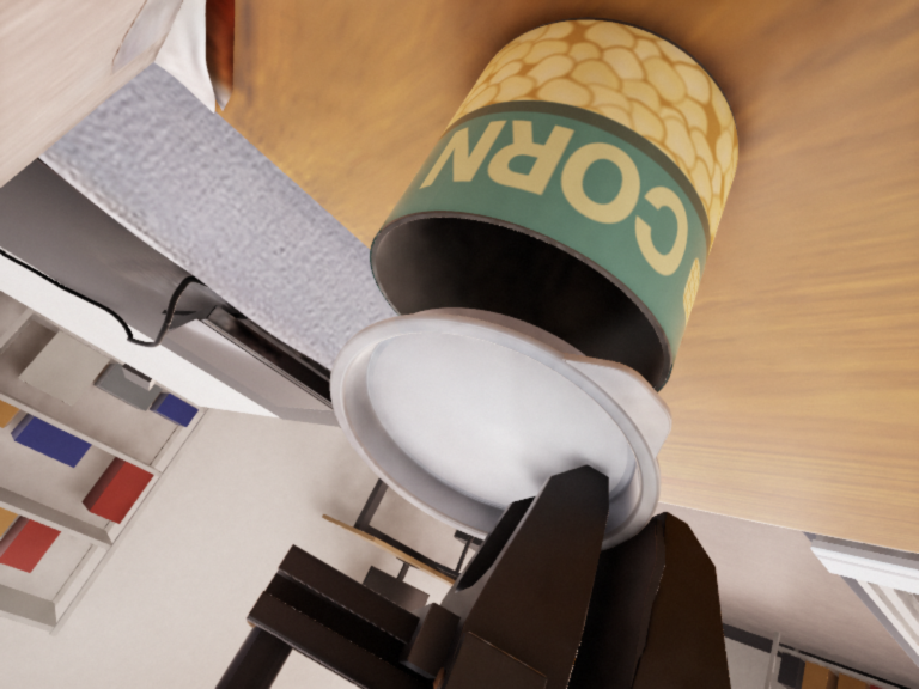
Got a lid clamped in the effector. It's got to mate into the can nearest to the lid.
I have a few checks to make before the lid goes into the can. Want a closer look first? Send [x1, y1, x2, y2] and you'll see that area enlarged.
[210, 50, 780, 620]
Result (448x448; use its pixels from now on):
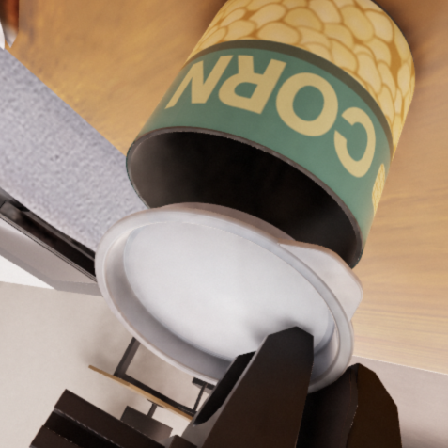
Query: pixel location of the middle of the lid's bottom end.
(222, 293)
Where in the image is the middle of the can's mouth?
(235, 217)
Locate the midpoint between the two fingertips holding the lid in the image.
(315, 358)
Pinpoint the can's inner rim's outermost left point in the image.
(129, 169)
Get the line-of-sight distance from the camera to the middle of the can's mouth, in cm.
11.1 cm
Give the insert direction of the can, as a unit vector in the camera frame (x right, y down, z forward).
[0.42, -0.82, 0.39]
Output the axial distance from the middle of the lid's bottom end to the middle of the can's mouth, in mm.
17.6
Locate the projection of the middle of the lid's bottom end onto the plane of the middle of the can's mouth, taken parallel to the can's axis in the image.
(248, 238)
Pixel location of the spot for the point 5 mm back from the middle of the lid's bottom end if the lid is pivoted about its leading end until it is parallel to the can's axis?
(215, 310)
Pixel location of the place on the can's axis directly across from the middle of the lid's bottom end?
(207, 275)
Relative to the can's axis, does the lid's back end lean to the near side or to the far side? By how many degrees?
19 degrees to the near side
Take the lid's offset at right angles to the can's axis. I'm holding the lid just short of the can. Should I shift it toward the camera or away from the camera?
I should shift it toward the camera.
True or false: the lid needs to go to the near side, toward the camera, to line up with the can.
True
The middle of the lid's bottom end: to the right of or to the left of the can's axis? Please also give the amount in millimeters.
5.5 mm right
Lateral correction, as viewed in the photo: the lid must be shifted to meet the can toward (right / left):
Left
